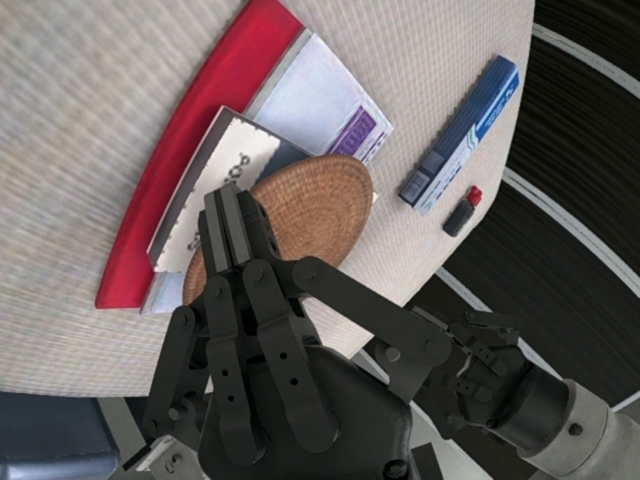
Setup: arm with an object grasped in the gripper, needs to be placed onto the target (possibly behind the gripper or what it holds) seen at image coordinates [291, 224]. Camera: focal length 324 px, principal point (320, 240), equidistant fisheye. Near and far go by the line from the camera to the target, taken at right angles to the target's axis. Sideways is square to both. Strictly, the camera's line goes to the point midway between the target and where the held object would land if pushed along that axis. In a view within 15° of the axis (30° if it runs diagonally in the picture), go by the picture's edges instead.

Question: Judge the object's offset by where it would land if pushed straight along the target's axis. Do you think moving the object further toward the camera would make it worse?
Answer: No
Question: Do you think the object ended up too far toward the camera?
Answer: No
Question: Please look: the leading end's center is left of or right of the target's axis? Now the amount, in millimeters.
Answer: left, 15.9 mm
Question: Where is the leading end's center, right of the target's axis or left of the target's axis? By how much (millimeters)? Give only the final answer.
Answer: left, 15.9 mm
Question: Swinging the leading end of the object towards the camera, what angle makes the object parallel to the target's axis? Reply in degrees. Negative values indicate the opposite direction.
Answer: -3
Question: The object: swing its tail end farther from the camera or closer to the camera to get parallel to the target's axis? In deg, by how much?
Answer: closer, 3°
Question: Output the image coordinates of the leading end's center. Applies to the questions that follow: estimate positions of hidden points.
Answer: (287, 253)
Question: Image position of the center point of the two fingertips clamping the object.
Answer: (230, 209)
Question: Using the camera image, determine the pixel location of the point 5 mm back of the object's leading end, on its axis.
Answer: (292, 258)
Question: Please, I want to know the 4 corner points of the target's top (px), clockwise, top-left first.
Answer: (235, 115), (379, 195), (318, 277), (152, 272)
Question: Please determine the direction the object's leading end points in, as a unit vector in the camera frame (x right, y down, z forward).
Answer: [-0.65, -0.63, 0.42]
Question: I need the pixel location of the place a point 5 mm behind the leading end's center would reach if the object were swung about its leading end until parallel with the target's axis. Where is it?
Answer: (291, 258)
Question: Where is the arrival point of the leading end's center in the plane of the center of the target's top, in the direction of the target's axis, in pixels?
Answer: (279, 244)
